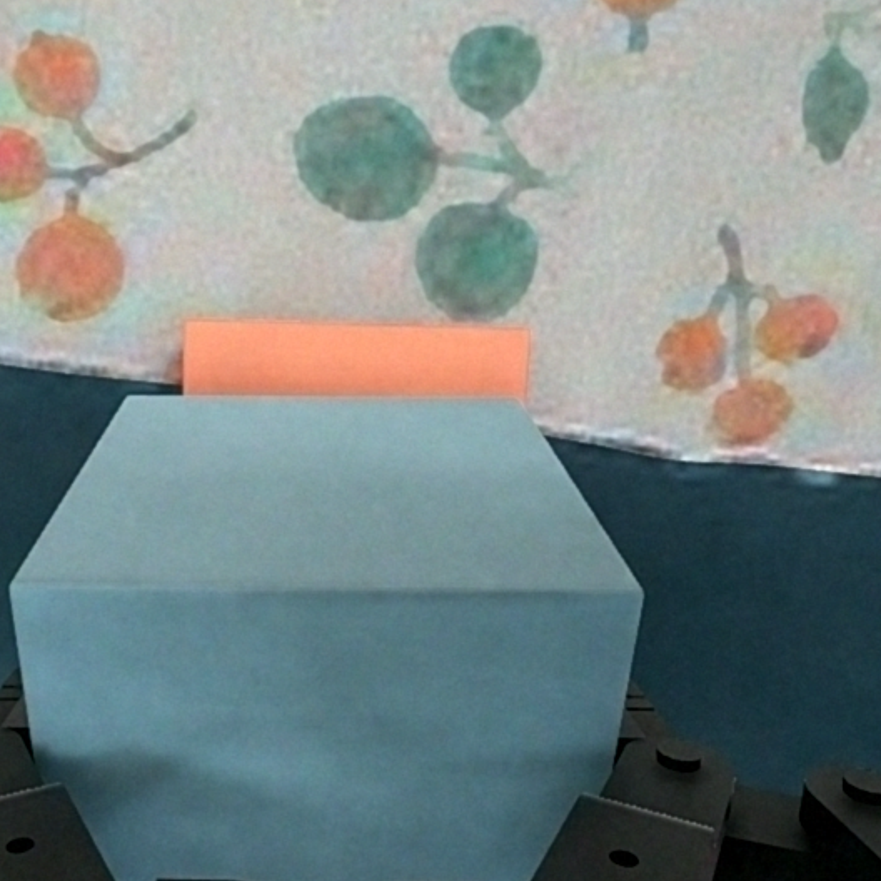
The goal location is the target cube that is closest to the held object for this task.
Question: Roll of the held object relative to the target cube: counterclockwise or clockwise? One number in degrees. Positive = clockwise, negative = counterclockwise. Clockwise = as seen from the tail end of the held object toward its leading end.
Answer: -1

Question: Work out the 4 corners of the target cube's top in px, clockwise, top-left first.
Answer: (181, 316), (535, 326), (509, 663), (179, 649)

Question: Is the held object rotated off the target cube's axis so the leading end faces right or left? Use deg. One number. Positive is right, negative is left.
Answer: -1

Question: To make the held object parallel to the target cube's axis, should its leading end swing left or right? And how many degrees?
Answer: right, 1°

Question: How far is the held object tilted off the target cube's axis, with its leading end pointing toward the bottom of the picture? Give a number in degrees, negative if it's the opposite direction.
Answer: -14

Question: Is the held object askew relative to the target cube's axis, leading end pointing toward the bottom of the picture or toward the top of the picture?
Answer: up

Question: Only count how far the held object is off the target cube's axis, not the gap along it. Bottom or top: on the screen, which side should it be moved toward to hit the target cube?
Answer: top

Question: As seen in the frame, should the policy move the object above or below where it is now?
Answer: Above

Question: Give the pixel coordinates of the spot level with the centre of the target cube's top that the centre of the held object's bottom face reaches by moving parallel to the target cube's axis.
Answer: (320, 551)

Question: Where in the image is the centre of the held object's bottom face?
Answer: (319, 570)

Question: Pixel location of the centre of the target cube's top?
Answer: (349, 494)
